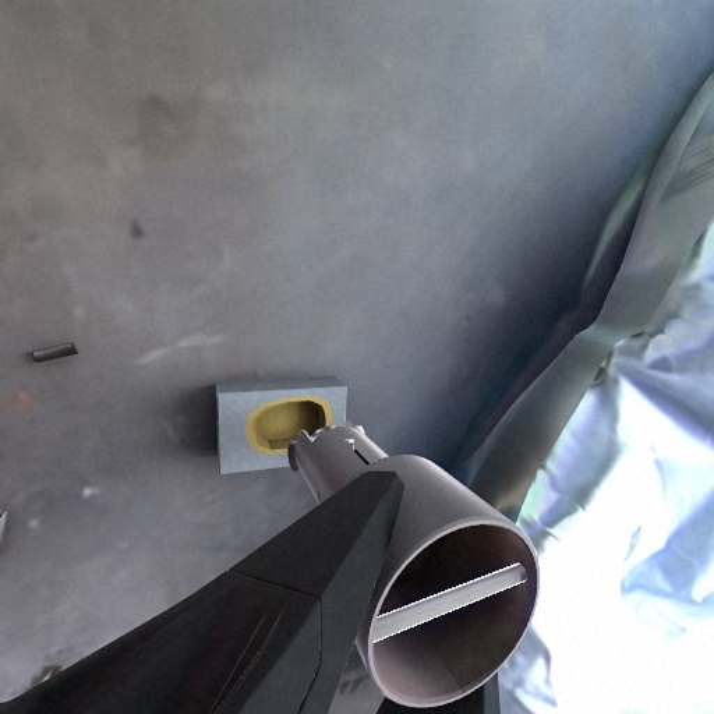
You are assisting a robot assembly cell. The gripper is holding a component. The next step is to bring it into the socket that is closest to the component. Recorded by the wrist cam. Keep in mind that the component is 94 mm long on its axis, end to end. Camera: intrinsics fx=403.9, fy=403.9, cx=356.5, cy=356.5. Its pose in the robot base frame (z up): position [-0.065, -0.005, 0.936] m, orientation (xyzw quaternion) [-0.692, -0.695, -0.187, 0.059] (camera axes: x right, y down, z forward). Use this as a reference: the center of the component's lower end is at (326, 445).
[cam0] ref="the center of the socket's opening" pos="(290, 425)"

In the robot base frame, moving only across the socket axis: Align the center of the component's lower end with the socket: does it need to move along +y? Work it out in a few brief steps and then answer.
Move right ≈ -9.7 mm, along [-0.04, 1.00, 0.00]
Move down in the image ≈ -0.4 mm, along [1.00, 0.04, 0.00]
y: -9.7 × 1.0 + -0.4 × 0.04 = -9.7 mm
=> No

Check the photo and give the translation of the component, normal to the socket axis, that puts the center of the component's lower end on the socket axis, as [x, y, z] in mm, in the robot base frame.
[0.0, -9.7, 0.0]

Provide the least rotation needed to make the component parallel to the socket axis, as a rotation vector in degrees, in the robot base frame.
[1, 1, 0]

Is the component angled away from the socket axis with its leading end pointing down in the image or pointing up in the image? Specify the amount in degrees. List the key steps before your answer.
Leading end at (326, 445)
50 mm back along its center line: (374, 506)
If it were straight, that would be at (370, 508)
The difference has a component of 1.5 px up in the image
At about 2.98 px/mm, that's 1.5 / 2.98 = 0.5 mm
Its tail end leans asin(0.5 / 50) = 1° that way, so its leading end points down in the image
=> 1 degree down
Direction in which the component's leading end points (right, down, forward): [-0.36, -0.17, 0.92]
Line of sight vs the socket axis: 23 degrees
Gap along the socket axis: 28.6 mm
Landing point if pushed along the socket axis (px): (310, 423)
